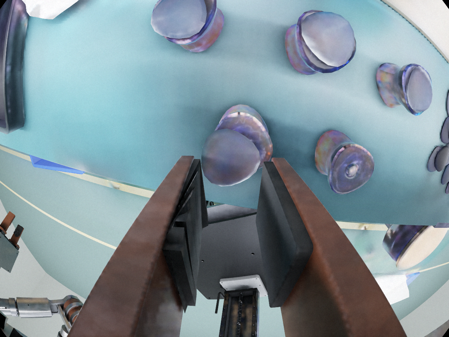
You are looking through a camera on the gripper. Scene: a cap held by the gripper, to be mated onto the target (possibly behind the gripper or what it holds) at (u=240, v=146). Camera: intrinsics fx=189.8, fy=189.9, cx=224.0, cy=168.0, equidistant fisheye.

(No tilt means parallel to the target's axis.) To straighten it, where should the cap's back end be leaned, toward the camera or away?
It should be leaned away from the camera.
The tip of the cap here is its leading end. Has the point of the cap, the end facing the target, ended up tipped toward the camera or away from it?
Away from it
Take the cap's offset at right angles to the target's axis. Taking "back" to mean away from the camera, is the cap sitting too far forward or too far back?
too far back
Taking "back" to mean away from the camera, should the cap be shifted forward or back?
forward
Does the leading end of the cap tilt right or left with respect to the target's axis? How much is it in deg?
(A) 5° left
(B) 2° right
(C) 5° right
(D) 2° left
A
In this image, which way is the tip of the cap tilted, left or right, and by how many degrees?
Left, 5 degrees
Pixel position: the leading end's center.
(229, 158)
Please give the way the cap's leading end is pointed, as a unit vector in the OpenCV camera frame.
[0.00, -0.33, 0.94]
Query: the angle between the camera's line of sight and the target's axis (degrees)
20°
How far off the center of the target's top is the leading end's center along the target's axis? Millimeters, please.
5 mm
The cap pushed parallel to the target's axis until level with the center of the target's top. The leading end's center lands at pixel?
(230, 153)
